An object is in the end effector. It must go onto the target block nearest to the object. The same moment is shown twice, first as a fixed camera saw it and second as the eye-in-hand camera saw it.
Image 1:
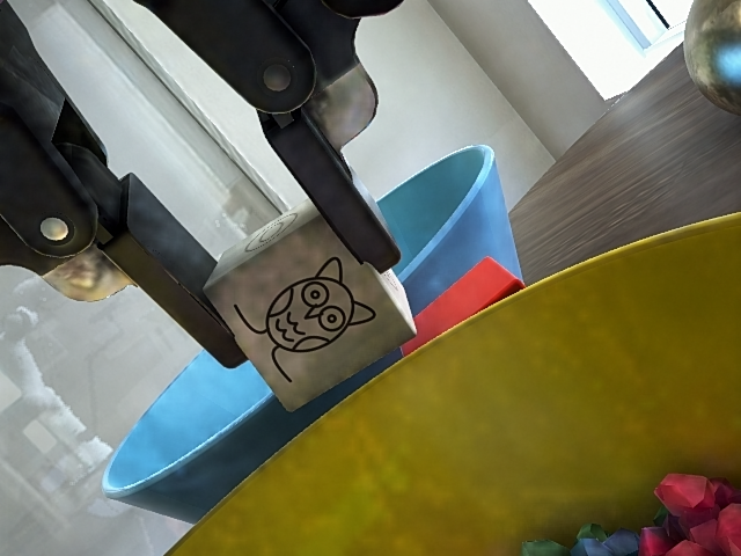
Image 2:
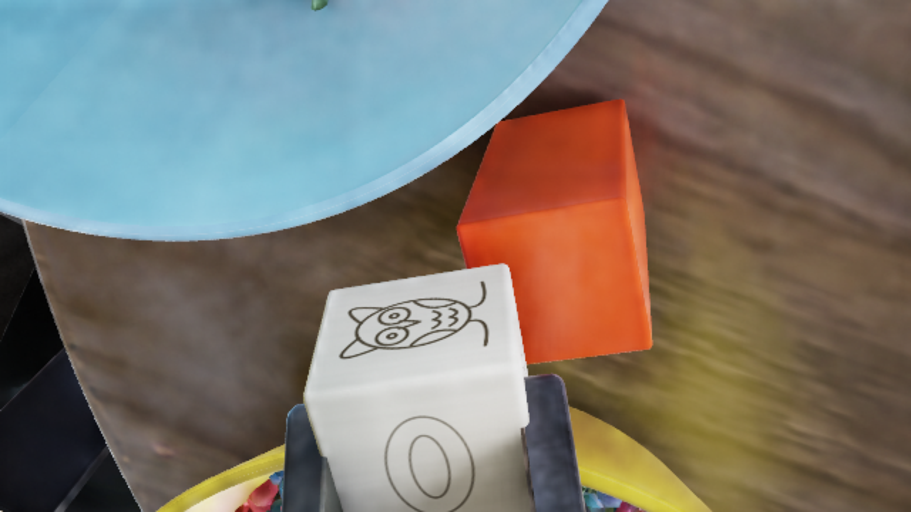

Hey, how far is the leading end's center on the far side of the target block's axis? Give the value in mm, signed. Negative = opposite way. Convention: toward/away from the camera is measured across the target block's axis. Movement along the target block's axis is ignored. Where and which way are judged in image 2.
12
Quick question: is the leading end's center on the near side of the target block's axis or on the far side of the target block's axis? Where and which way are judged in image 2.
far side
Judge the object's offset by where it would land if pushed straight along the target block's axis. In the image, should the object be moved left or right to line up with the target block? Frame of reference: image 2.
Right
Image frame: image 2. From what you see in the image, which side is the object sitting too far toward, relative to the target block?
The left
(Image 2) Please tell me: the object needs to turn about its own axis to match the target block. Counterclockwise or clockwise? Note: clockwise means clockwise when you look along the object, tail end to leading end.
counterclockwise
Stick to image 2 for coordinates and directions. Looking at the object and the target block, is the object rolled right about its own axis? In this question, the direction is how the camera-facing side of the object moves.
yes
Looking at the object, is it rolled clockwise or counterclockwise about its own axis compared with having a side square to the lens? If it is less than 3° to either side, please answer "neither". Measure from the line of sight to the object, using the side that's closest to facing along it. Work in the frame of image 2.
counterclockwise
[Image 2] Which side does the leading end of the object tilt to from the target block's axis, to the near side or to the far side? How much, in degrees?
0.1° to the near side
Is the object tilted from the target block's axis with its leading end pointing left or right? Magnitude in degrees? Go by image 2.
9.2° left
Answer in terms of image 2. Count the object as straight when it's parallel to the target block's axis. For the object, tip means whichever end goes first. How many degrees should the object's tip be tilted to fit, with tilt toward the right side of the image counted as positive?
9.2°
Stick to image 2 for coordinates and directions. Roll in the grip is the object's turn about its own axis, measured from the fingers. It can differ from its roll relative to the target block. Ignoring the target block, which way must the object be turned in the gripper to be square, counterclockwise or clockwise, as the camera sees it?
It must be turned clockwise in the gripper.
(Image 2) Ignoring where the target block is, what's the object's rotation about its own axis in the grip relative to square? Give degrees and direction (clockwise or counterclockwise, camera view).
1.7° counterclockwise
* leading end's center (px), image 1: (351, 348)
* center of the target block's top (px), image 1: (450, 308)
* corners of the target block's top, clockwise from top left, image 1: (393, 333), (487, 253), (518, 276), (406, 372)
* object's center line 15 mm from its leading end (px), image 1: (312, 290)
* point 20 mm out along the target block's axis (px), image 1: (389, 238)
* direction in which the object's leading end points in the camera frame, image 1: [0.54, 0.80, 0.26]
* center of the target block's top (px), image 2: (554, 289)
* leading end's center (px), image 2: (434, 350)
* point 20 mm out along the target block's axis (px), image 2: (546, 350)
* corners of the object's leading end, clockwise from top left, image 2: (327, 288), (508, 259), (534, 409), (367, 433)
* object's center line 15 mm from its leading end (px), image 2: (432, 404)
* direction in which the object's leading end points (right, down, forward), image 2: [0.00, -0.46, 0.89]
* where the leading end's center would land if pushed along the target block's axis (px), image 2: (442, 326)
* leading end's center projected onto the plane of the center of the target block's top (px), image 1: (378, 376)
